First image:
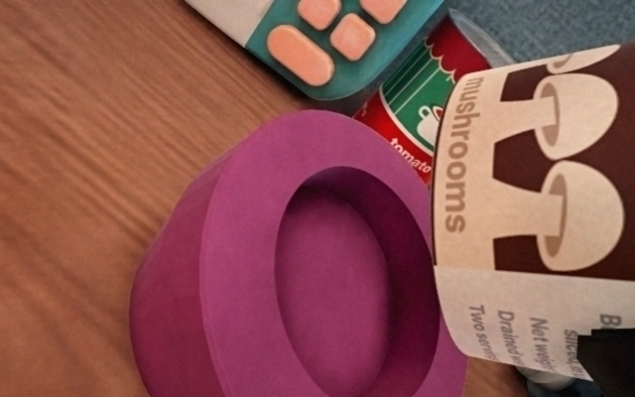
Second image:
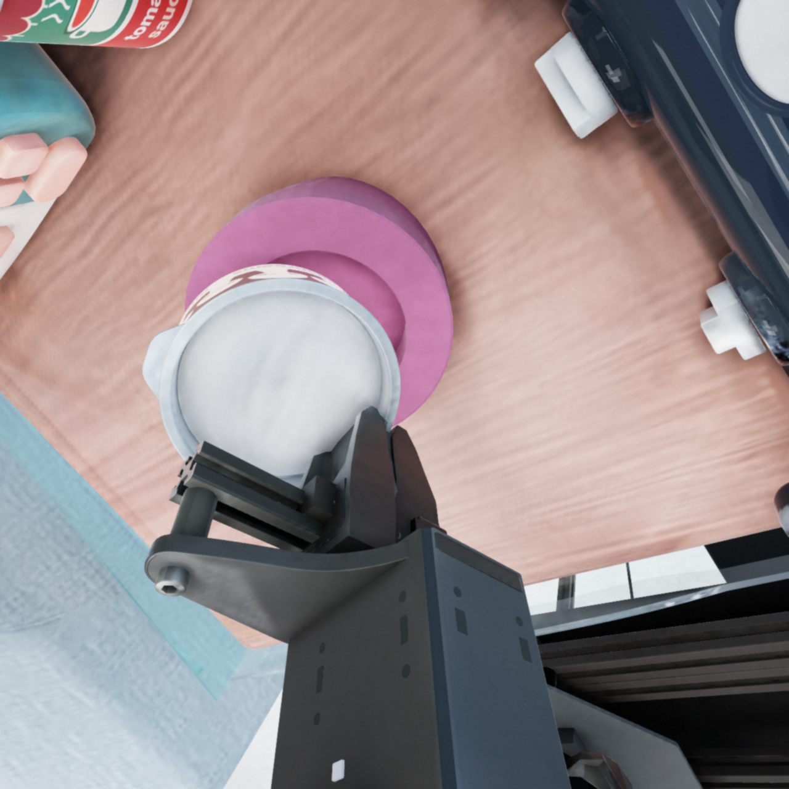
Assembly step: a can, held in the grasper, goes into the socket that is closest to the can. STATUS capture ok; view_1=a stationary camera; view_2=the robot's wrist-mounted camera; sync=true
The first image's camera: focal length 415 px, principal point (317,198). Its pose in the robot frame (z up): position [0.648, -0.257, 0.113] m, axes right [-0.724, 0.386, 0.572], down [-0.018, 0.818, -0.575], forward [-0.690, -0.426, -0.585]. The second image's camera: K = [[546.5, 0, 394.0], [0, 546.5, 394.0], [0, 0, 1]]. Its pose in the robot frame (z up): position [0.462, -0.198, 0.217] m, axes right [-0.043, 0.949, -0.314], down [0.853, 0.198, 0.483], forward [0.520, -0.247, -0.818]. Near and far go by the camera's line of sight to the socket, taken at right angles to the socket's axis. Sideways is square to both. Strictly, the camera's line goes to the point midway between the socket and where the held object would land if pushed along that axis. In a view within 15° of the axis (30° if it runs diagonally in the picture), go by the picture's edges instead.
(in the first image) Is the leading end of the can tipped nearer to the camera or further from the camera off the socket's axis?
Nearer
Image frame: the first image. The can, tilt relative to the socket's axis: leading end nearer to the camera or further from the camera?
Nearer
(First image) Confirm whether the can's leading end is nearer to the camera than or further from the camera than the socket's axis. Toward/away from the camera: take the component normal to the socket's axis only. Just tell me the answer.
Further
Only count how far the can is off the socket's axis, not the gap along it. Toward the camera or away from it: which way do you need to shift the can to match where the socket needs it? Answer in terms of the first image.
Toward
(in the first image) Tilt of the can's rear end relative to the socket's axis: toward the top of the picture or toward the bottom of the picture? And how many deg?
Down, 15 deg
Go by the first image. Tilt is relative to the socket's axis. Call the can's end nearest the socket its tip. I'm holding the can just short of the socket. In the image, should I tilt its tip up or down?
Down
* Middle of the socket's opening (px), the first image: (371,279)
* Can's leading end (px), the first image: (477,213)
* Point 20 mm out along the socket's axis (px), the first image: (431,266)
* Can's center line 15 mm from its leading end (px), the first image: (548,213)
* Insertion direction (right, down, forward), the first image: [-0.66, 0.29, 0.69]
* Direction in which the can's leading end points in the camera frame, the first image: [-0.81, 0.03, 0.59]
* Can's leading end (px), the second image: (277,363)
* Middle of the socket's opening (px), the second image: (320,336)
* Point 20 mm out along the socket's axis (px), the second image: (313,359)
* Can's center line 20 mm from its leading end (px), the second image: (282,383)
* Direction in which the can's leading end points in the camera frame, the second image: [-0.26, -0.35, 0.90]
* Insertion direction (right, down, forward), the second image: [0.00, -0.52, 0.85]
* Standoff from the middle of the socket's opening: 33.0 mm
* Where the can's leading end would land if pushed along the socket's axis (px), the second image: (293,323)
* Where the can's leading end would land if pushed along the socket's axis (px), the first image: (374,242)
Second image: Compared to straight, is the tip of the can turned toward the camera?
No
